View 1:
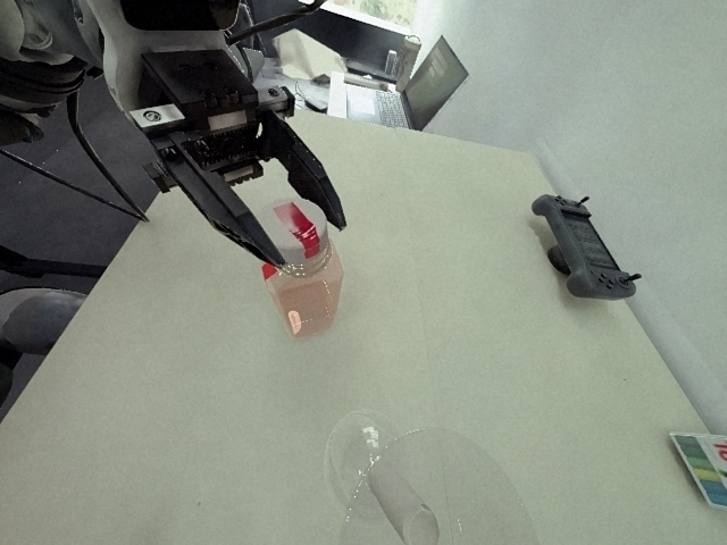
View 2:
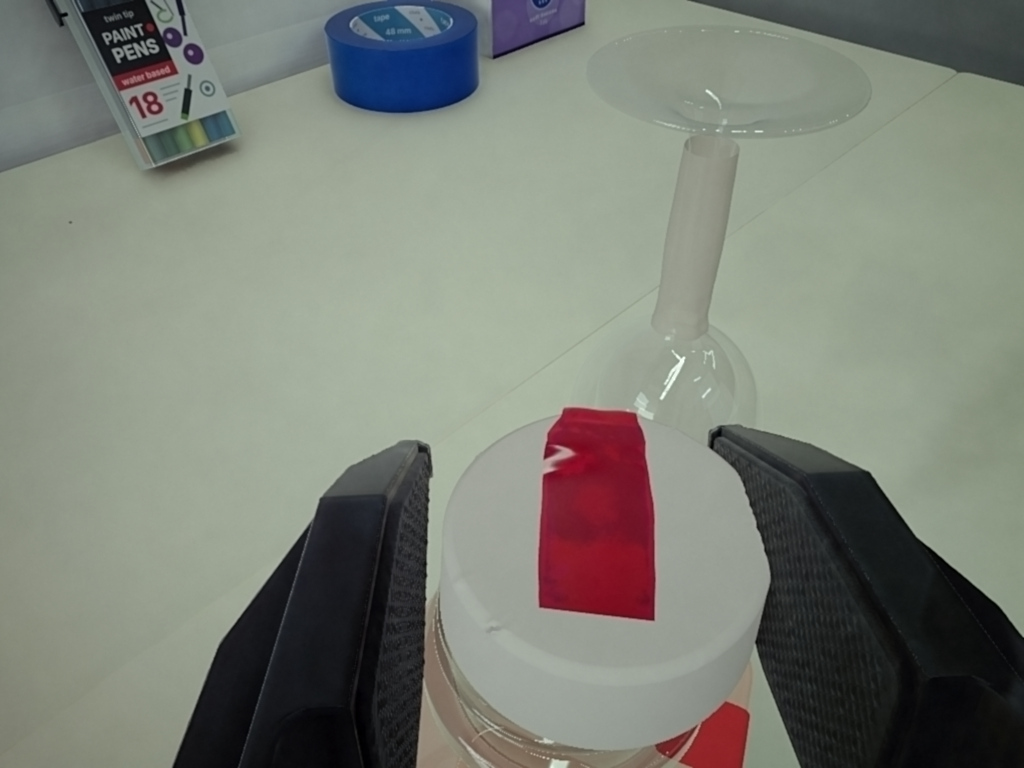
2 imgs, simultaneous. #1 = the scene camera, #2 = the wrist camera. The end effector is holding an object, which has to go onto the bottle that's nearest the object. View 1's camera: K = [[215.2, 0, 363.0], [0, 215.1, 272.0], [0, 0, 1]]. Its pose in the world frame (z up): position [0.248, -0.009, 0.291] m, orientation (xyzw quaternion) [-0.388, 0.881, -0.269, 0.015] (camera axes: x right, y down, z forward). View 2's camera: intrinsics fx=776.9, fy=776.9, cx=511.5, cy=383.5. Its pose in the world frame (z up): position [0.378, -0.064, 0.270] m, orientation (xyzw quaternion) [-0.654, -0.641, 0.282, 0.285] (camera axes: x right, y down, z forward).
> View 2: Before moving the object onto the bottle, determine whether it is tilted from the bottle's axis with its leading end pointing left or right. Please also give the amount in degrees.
0.1° right
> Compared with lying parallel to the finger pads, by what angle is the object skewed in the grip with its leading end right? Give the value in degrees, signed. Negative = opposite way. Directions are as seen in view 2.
-0.8
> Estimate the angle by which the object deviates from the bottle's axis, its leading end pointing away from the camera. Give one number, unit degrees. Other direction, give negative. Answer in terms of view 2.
0.9
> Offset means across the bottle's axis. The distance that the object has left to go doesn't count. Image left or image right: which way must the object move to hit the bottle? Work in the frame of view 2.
Image left
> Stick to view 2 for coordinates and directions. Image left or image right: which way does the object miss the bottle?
Image right
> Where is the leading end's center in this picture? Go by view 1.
(294, 237)
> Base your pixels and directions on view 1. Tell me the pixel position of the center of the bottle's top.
(300, 237)
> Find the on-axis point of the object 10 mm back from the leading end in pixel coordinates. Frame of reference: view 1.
(293, 225)
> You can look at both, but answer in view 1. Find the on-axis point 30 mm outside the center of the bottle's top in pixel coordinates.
(296, 200)
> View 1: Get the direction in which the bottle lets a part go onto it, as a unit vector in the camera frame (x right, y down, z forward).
[-0.18, 0.49, 0.85]
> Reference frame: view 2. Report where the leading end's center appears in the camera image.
(596, 590)
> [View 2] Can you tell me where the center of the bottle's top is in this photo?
(570, 593)
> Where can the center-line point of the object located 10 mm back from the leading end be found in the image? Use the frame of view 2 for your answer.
(602, 545)
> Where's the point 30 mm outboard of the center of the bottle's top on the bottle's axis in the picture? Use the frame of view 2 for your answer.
(584, 436)
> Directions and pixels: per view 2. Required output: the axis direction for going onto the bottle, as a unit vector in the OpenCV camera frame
[0.00, 0.73, 0.68]
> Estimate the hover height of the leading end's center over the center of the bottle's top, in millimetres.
2
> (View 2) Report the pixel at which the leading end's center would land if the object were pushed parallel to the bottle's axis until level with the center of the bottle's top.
(595, 598)
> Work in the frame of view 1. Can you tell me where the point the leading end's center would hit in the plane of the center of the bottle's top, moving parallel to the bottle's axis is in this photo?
(295, 239)
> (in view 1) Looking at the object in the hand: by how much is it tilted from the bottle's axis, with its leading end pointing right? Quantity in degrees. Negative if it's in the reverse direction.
0.2
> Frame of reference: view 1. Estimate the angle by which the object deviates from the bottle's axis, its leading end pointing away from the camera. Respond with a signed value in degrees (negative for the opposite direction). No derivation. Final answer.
-0.9
